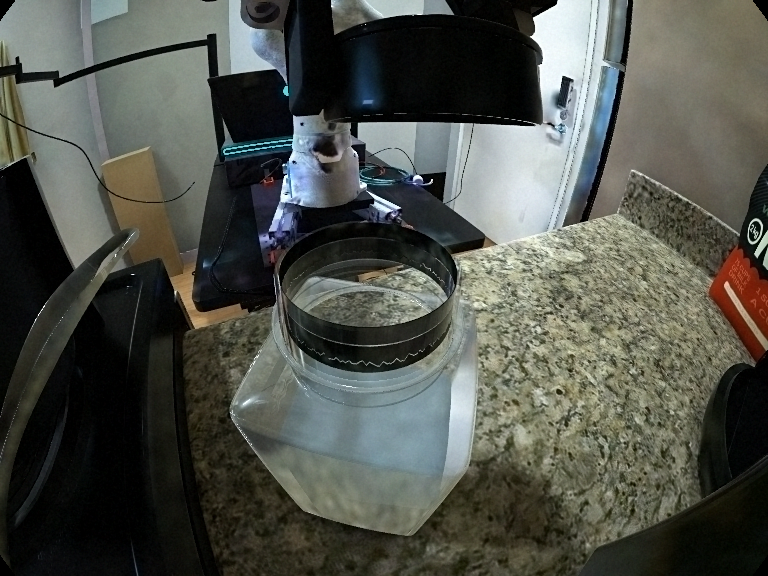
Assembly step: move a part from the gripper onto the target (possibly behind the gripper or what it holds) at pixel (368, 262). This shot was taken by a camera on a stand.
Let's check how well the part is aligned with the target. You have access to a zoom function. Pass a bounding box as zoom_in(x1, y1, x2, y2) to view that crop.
zoom_in(150, 40, 570, 460)
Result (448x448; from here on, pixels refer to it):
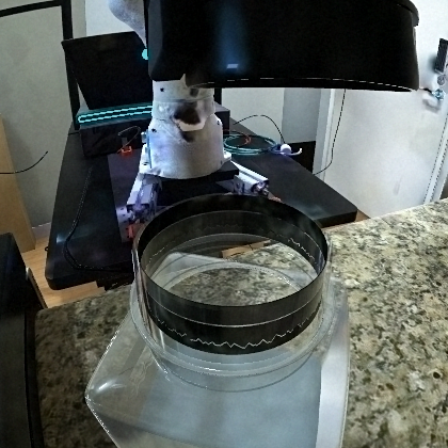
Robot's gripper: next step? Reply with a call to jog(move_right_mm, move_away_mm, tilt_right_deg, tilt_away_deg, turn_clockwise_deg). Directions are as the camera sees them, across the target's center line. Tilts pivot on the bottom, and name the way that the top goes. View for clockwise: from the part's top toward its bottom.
jog(-14.3, -16.6, 4, -11, 0)
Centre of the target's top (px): [232, 237]
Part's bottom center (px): [302, 84]
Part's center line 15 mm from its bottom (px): [301, 25]
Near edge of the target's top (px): [218, 311]
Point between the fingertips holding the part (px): [297, 77]
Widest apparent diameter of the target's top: 202 px
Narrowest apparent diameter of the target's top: 118 px
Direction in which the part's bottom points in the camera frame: [0.03, 0.89, 0.46]
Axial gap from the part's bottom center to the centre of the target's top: 34.5 mm
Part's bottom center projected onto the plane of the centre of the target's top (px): [290, 208]
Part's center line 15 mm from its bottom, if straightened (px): [306, 24]
